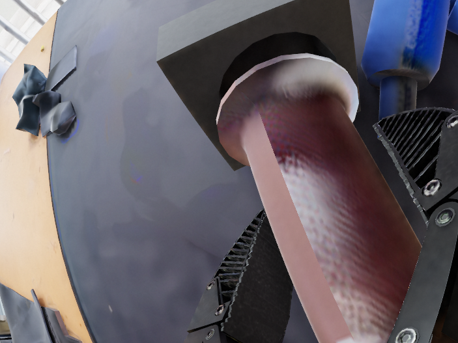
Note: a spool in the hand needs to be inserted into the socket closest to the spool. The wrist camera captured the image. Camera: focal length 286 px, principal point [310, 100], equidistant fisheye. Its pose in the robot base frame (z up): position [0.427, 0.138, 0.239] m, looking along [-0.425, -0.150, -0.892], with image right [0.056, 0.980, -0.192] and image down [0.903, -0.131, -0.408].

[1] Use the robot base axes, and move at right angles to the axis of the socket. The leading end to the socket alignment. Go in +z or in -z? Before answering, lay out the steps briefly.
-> Move right ≈ 3.9 mm, along [-0.43, 0.90, -0.04]
Move away from the camera ≈ 5.6 mm, along [0.27, 0.09, -0.96]
z: 3.9 × -0.04 + 5.6 × -0.96 = -5.5 mm
Answer: -z
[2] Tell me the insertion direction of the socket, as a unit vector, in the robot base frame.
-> [-0.86, -0.42, -0.28]
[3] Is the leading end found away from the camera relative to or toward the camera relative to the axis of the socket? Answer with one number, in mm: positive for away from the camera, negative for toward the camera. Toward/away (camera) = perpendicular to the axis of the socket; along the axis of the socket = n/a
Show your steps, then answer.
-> Leading end at [289, 117], socket at [281, 89]
Gap along the axis ≈ 28.4 mm
Pushed straight in, it lands at [272, 86]
Its miss has a component of 6.9 px toward the camera
Scale that way ≈ 1.22 px/mm
Offset = 6.9 / 1.22 = 5.7 mm
Answer: -5.7
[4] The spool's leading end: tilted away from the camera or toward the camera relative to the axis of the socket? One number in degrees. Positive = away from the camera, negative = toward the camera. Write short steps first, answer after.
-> Leading end at [289, 117]
50 mm back along its center line: [323, 194]
If it were straight, that would be at [331, 192]
The difference has a component of 2.4 px toward the camera
At about 0.99 px/mm, that's 2.4 / 0.99 = 2.4 mm
Its back end leans asin(2.4 / 50) = 3° that way, so its leading end points away from the camera
Answer: +3
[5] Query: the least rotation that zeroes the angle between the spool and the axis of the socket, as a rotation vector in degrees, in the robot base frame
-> [-2, 2, 4]
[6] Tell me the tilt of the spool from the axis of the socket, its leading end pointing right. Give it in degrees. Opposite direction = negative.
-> +4
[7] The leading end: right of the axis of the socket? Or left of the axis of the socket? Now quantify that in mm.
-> left, 3.9 mm
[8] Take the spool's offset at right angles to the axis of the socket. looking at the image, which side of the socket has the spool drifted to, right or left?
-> left
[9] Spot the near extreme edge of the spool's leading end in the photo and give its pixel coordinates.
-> [259, 63]
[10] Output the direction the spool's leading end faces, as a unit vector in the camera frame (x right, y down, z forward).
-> [-0.33, -0.61, 0.72]
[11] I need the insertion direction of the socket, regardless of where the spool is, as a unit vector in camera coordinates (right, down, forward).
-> [-0.40, -0.61, 0.68]
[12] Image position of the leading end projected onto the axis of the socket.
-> [299, 119]
